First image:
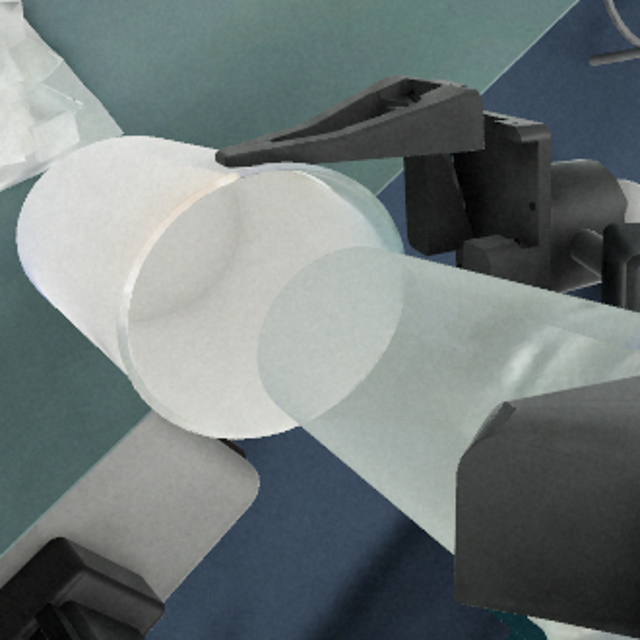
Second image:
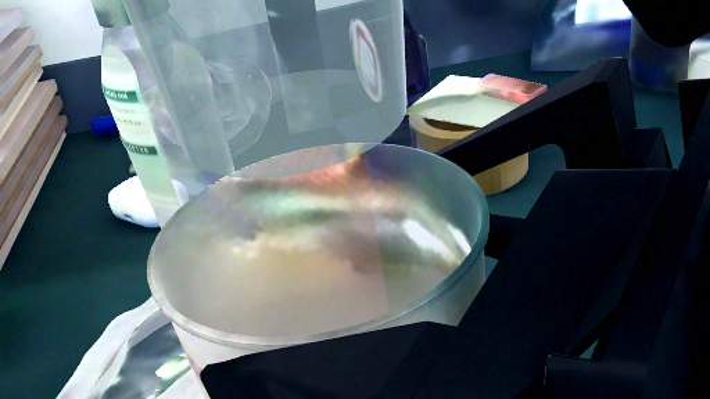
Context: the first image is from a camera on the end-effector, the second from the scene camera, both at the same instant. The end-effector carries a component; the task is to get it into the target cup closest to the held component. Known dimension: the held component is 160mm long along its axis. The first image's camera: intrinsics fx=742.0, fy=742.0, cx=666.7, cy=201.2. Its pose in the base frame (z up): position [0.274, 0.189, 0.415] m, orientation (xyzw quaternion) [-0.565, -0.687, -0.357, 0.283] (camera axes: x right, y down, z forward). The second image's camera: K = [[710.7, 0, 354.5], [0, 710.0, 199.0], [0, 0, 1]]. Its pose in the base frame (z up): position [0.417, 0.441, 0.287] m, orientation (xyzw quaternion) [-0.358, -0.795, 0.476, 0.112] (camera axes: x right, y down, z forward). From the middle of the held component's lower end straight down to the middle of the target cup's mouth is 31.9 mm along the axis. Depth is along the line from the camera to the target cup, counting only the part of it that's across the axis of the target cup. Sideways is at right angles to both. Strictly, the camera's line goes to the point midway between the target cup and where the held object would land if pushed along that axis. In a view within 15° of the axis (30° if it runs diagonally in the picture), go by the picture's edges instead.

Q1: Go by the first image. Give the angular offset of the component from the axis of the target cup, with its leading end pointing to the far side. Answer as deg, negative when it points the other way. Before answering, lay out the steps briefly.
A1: If it were straight, the component would be seen about 36° from end-on
It's seen about 38° from end-on
Its back end leans 38 - 36 = 2° to the far side, so its leading end points to the near side
Answer: -2
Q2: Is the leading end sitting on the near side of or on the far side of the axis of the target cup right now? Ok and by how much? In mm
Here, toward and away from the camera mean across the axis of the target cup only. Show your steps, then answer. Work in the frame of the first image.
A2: The first image: leading end at x=347, y=333, target cup at x=284, y=301
The second image: leading end at x=293, y=117, target cup at x=316, y=223
Let g be the gap along the axis, d the offset away from the first image's camera, and s the offset downward in the first image
s ≈ 0.1 mm
In the first image it looks 19.4 mm out along the axis: 0.52 g + 0.86 d = 19.4
In the second image it looks 25.0 mm out along the axis: 0.84 g - 0.53 d - 0.08 s = 25.0
Solving: g = 31.9 mm, d = 3.3 mm
Answer: far side, 3.3 mm
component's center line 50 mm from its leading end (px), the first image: x=459, y=388
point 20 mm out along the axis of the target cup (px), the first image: x=317, y=317
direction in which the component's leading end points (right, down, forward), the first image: [-0.81, -0.18, 0.56]
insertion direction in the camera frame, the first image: [-0.79, -0.17, 0.58]
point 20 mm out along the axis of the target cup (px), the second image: x=301, y=155
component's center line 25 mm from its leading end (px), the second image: x=271, y=11
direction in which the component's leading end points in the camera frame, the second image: [0.15, 0.82, 0.55]
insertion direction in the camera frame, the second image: [0.16, 0.84, 0.52]
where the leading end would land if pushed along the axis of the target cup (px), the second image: x=320, y=230
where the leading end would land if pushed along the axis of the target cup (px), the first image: x=293, y=305
